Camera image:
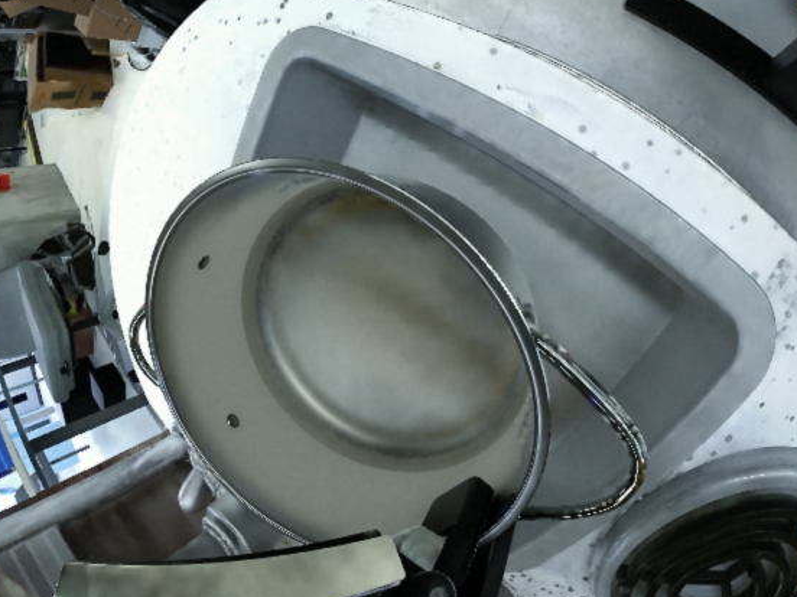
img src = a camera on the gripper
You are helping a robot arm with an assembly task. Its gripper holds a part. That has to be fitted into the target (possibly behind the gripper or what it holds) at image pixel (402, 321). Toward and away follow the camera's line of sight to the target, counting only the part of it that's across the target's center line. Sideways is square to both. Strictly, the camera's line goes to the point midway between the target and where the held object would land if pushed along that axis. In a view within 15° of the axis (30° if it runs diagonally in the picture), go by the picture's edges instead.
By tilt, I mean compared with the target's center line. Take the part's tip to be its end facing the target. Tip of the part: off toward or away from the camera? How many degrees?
Away, 5°
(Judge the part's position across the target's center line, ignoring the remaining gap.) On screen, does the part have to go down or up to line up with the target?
Down
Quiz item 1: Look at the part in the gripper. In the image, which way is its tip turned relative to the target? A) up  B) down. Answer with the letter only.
A
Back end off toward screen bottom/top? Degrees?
Toward screen bottom, 7°
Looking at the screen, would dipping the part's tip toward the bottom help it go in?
Yes
